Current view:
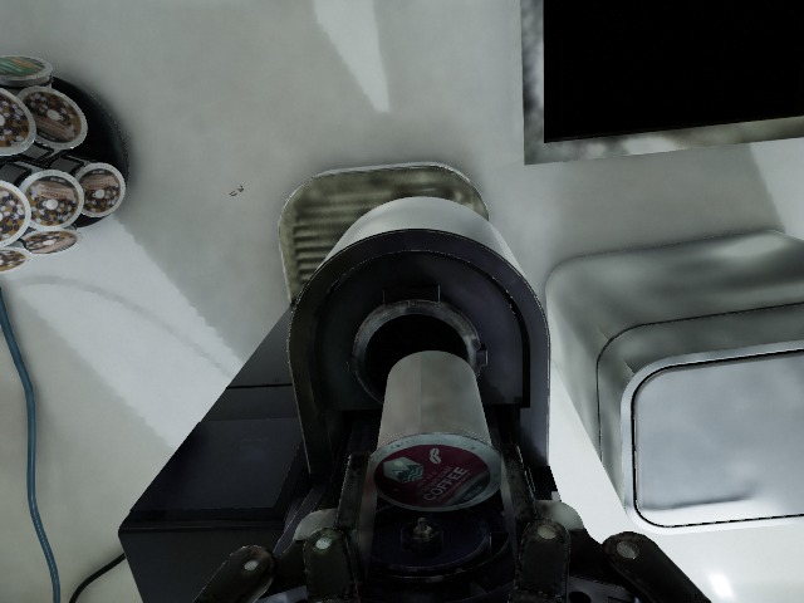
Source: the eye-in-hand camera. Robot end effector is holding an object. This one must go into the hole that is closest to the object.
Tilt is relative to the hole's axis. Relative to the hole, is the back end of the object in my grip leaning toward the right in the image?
Yes

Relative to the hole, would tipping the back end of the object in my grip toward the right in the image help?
No

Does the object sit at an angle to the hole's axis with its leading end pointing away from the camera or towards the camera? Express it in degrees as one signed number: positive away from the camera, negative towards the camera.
-18.5

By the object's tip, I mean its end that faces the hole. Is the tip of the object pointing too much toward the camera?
Yes

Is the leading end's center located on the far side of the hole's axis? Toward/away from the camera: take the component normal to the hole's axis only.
Yes
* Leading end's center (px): [431, 380]
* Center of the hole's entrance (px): [416, 362]
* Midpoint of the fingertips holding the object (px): [434, 464]
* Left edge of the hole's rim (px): [364, 360]
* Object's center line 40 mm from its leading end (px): [434, 464]
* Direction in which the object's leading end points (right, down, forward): [0.01, -0.63, 0.78]
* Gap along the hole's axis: 0.97 cm
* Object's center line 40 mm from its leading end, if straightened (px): [430, 438]
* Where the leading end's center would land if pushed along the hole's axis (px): [431, 369]
